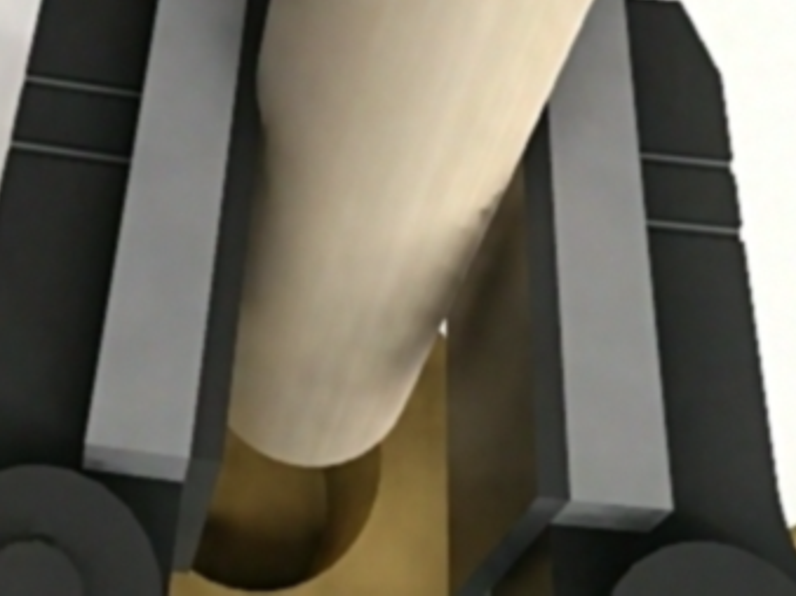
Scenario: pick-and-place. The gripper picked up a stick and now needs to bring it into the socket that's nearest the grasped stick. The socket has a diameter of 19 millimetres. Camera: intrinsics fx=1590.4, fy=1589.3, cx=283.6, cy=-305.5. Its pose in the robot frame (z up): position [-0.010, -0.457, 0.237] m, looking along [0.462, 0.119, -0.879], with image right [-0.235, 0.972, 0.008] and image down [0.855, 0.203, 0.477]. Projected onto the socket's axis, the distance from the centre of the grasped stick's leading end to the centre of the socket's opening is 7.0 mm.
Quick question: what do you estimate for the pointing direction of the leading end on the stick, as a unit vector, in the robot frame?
[0.96, 0.10, -0.26]
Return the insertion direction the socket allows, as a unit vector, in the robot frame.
[0.92, 0.00, -0.39]
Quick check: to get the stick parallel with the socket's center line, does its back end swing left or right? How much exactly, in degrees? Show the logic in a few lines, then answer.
Leading end at (304, 365)
30 mm back along its center line: (374, 149)
If it were straight, that would be at (424, 219)
The difference has a component of 44.6 px left
At about 16.57 px/mm, that's 44.6 / 16.57 = 2.7 mm
Its back end leans asin(2.7 / 30) = 5° that way, so its leading end points right
Answer: Right, 5 deg
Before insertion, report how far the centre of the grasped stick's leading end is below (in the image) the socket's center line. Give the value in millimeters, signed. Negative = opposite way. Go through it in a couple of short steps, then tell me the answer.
Leading end at (304, 365), socket at (256, 445)
Gap along the axis ≈ 7.0 mm
Pushed straight in, it lands at (283, 391)
Its miss has a component of 55.3 px up in the image
Scale that way ≈ 14.31 px/mm
Offset = 55.3 / 14.31 = 3.9 mm
Answer: -3.9
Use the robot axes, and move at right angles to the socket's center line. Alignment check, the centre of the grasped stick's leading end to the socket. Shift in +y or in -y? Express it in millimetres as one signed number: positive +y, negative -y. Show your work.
Move right ≈ -2.0 mm, along [-0.03, 1.00, -0.08]
Move down in the image ≈ 3.9 mm, along [0.39, 0.09, 0.92]
y: -2.0 × 1.0 + 3.9 × 0.09 = -1.6 mm
Answer: -1.6
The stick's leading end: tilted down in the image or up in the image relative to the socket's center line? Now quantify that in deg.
Down, 8 deg
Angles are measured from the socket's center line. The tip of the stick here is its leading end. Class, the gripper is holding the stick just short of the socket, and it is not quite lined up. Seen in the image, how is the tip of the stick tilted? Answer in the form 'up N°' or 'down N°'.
down 8°
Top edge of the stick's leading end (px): (301, 266)
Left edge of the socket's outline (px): (128, 438)
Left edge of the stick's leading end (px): (200, 363)
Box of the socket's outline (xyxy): [128, 313, 381, 591]
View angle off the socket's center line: 17 deg
